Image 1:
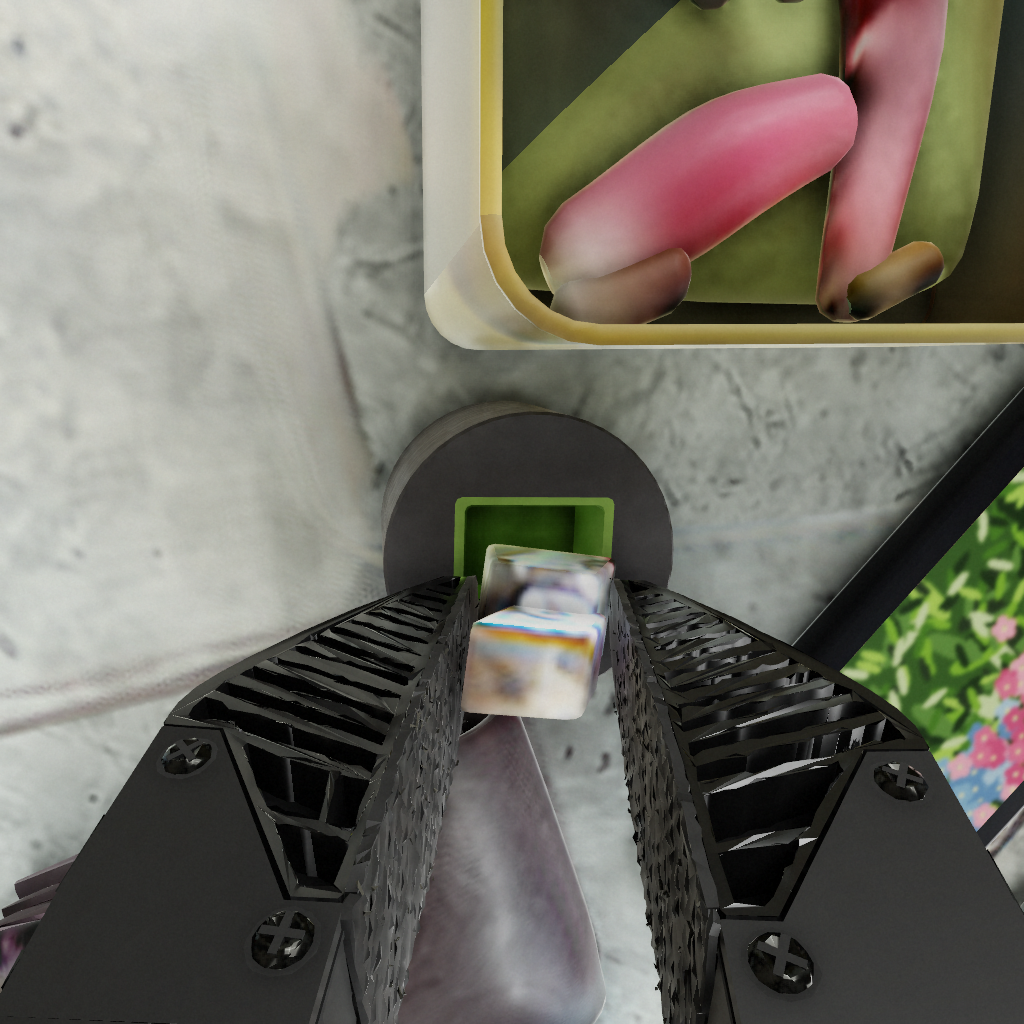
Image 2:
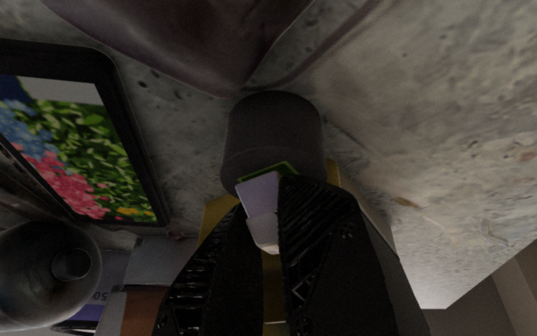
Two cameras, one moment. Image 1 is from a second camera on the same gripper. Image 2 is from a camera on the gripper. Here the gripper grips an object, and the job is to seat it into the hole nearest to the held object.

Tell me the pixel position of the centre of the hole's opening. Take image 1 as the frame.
[533, 561]
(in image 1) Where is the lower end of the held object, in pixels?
[544, 600]
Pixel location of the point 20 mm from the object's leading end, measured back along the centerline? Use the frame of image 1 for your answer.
[562, 631]
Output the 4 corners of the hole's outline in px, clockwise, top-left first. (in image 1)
[465, 505], [605, 505], [598, 613], [462, 617]
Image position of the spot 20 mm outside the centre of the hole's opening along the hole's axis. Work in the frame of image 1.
[560, 594]
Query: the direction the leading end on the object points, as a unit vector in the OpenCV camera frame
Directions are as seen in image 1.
[-0.09, -0.11, 0.99]
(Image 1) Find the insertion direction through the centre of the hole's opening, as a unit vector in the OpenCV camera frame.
[-0.18, -0.19, 0.97]
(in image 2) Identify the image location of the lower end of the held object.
[264, 185]
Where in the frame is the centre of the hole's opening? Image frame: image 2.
[273, 181]
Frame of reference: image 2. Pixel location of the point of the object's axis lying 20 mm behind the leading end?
[268, 224]
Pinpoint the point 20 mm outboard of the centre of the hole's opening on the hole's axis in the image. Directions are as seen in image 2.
[272, 218]
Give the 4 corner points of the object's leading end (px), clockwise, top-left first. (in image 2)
[234, 184], [277, 168], [293, 186], [253, 199]
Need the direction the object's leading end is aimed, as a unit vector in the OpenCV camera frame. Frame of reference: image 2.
[-0.09, -0.81, 0.58]
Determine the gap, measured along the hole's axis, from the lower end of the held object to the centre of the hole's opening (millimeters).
4.8 mm
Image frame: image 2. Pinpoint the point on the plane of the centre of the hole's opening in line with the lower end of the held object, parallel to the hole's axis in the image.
[264, 176]
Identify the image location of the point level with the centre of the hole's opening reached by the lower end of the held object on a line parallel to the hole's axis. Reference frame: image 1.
[538, 592]
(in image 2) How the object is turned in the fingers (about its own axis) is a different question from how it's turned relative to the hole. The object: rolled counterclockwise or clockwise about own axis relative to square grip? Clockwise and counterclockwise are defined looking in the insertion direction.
Clockwise
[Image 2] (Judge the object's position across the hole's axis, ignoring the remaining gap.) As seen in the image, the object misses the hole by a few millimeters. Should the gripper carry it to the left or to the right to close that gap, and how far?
To the right, 4.2 mm
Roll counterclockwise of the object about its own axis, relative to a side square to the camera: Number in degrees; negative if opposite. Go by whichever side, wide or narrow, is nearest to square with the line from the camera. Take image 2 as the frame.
25
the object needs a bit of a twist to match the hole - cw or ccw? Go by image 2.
ccw
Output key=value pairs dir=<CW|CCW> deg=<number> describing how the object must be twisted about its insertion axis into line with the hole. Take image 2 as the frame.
dir=CCW deg=6
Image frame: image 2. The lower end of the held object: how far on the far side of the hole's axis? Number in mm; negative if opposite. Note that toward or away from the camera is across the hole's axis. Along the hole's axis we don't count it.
-4.1
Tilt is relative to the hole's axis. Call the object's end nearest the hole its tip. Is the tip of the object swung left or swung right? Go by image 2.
It's swung left.
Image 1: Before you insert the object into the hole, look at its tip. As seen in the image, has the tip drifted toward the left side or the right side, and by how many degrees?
The right side, 5 degrees
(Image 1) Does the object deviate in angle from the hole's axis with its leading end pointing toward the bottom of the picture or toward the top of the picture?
Down
